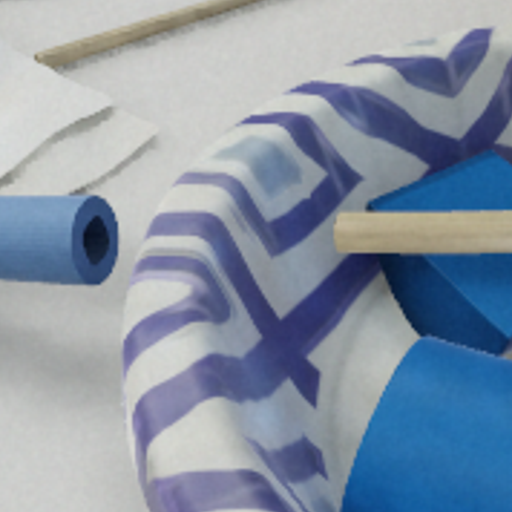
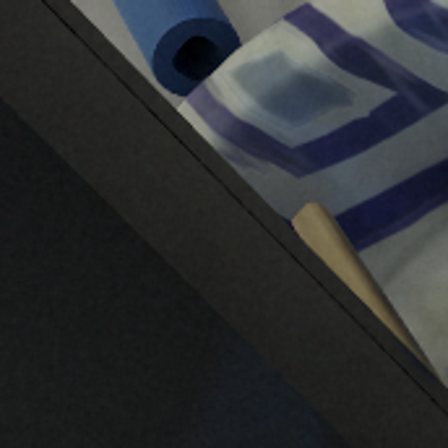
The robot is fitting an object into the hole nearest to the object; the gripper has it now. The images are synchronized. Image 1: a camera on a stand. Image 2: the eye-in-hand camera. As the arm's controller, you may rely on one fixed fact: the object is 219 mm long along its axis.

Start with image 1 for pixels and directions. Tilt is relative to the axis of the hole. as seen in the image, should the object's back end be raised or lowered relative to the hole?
it should be raised.

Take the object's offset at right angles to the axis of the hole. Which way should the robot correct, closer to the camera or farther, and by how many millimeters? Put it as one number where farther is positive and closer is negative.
-2.2 mm

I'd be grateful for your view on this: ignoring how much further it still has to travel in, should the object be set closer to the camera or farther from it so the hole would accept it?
closer

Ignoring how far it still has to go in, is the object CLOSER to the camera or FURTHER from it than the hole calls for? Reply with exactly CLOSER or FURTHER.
FURTHER

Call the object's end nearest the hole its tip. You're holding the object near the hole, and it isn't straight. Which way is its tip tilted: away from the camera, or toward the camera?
toward

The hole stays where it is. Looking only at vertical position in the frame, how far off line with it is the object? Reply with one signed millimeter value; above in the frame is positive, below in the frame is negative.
+1.2 mm

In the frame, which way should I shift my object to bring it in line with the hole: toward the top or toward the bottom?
bottom

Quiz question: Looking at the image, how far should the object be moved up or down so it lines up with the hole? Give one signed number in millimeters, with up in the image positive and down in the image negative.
-1.2 mm
